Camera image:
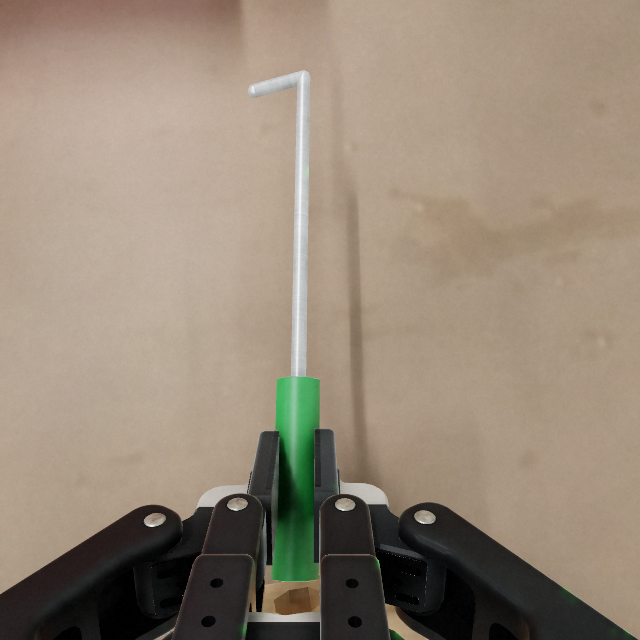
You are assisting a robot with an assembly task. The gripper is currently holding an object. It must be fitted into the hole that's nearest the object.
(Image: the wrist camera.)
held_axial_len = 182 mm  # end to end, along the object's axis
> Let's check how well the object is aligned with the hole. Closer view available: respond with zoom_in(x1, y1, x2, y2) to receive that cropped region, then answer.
zoom_in(140, 350, 430, 640)
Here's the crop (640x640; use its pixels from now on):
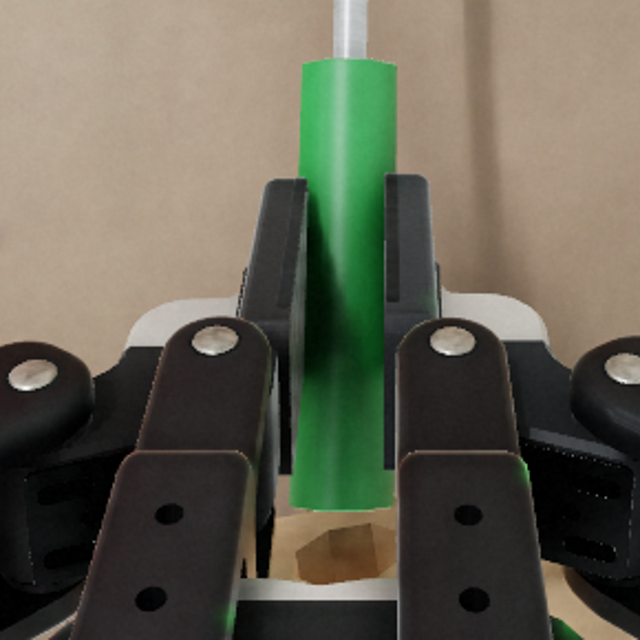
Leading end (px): [341, 504]
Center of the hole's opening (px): [348, 554]
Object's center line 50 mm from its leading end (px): [348, 133]
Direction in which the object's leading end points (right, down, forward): [-0.01, 0.96, -0.29]
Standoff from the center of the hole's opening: 9 mm
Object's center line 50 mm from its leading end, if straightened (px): [282, 141]
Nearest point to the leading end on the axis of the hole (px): [338, 491]
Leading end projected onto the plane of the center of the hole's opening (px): [352, 569]
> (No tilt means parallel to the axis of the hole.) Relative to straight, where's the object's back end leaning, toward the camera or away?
It's leaning away from the camera.
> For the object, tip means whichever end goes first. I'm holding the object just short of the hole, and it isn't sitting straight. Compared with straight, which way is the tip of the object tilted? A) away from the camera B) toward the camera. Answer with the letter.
B
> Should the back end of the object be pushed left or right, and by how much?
Left, 11°
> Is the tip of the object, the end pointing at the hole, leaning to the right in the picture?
No
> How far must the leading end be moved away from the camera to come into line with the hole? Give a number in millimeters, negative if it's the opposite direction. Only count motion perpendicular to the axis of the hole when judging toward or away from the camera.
4
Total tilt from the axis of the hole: 21°
